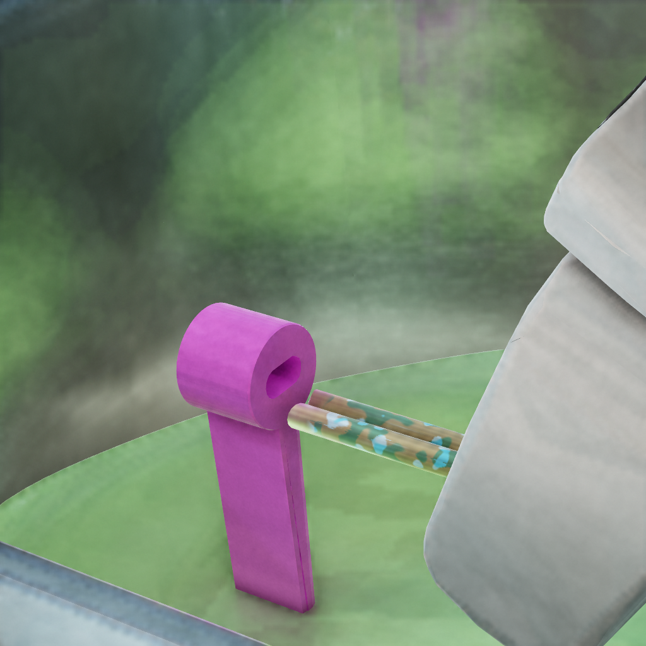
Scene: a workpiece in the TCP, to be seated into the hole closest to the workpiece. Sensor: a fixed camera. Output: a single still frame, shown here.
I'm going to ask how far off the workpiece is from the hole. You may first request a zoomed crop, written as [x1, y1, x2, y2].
[140, 290, 400, 550]
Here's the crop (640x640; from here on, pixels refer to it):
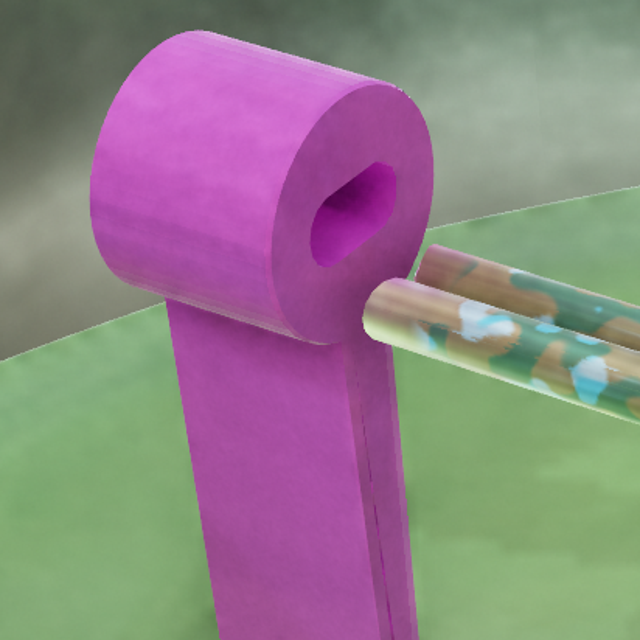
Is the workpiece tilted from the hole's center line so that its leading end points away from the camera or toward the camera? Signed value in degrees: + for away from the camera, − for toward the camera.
0
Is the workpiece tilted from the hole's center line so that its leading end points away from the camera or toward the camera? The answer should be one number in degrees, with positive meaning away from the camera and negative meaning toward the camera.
0
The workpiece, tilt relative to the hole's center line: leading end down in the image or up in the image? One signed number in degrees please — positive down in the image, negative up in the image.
0
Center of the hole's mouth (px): (353, 214)
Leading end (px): (398, 289)
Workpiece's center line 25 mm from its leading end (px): (595, 351)
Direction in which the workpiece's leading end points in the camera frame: [-0.80, -0.23, 0.56]
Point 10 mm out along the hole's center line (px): (430, 237)
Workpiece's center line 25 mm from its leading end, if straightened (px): (596, 350)
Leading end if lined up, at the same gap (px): (412, 231)
